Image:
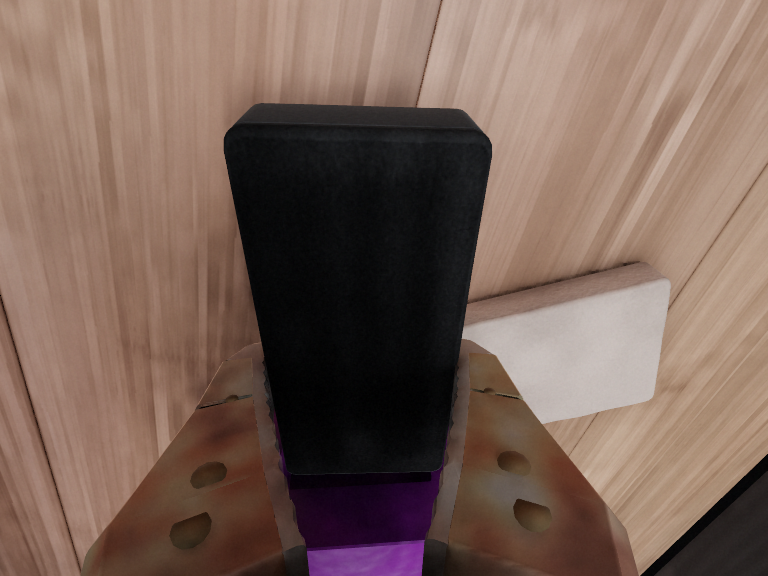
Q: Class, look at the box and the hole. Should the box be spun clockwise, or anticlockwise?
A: anticlockwise

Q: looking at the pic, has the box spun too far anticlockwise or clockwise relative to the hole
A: clockwise

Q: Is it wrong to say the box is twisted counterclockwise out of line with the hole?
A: Yes

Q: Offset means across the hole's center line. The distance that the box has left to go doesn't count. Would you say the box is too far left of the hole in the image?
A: No

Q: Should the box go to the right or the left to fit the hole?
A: It should go to the left.

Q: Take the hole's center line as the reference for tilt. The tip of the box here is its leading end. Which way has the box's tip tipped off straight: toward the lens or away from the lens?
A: Away from the lens, by 3°.

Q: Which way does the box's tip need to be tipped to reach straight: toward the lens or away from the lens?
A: Toward the lens, by 3°.

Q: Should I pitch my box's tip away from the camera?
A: No.
